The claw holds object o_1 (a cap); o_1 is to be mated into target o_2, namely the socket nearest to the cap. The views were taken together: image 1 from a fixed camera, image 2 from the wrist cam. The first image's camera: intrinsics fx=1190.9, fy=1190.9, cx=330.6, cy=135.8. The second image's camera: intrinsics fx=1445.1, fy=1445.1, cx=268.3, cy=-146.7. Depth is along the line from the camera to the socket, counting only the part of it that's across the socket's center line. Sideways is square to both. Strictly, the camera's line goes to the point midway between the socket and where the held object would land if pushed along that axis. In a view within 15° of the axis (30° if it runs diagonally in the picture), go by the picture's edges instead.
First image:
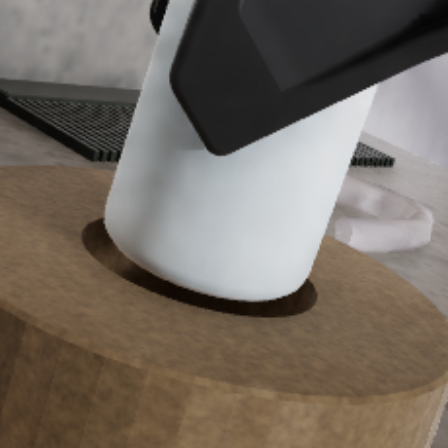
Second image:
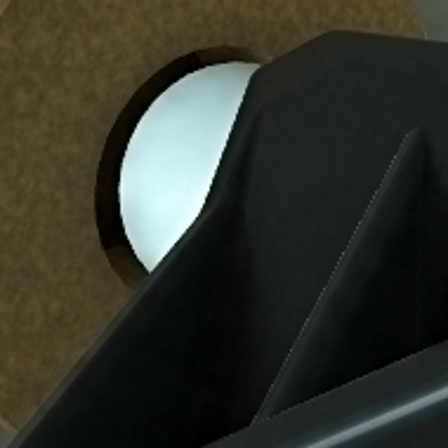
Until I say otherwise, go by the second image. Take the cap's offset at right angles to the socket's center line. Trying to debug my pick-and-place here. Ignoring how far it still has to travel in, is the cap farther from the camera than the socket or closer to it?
Closer
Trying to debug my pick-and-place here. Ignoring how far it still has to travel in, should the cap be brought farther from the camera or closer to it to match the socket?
Farther
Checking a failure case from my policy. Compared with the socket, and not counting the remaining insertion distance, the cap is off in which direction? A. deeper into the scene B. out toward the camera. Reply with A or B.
B
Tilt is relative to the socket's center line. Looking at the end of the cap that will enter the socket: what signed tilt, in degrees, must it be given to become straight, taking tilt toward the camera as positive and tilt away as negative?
4°
